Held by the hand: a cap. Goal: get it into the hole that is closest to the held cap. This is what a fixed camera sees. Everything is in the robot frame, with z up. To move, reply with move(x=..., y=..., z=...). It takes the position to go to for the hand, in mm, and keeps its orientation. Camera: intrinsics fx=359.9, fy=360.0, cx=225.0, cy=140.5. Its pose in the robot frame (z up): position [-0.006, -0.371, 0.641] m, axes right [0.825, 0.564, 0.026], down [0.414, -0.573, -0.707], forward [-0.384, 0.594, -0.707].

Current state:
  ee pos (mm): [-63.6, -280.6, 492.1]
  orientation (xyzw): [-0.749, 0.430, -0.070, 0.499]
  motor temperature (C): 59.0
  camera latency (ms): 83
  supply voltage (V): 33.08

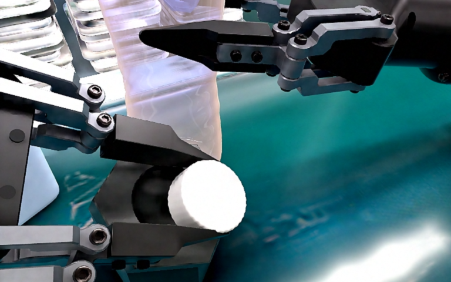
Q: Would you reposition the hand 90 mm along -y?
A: move(x=-63.6, y=-370.6, z=492.1)

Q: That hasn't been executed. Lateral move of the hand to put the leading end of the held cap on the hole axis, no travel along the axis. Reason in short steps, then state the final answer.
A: Now at [-63.6, -280.6, 492.1]
Move by [-10.9, -6.7, 6.1]
x: -63.6 - 10.9 = -74.5
y: -280.6 - 6.7 = -287.3
z: 492.1 + 6.1 = 498.2
=> move(x=-74.5, y=-287.3, z=498.2)
